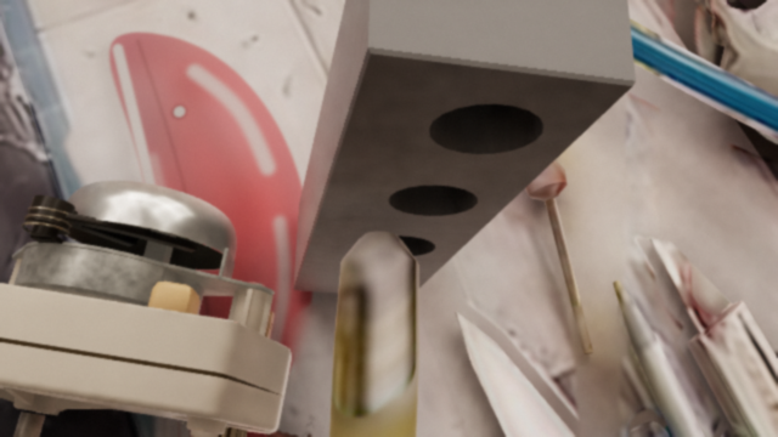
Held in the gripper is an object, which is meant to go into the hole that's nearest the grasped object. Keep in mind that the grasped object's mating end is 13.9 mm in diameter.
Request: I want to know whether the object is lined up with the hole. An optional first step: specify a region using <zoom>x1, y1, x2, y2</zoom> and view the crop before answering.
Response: <zoom>250, 57, 630, 437</zoom>
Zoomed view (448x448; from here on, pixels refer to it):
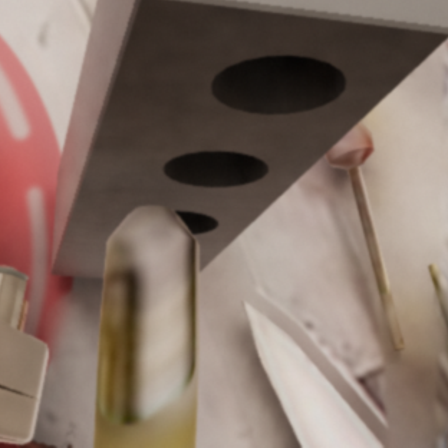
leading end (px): [154, 210]
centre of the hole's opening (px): [215, 170]
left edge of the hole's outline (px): [162, 169]
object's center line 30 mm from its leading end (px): [146, 415]
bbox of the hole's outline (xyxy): [162, 151, 268, 187]
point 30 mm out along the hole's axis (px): [214, 367]
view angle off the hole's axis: 70°
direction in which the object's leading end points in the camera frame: [0.03, -0.95, 0.30]
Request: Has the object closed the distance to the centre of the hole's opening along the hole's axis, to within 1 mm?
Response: no
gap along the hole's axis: 6.7 mm
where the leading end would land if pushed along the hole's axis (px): [155, 169]
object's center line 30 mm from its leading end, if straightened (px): [148, 414]
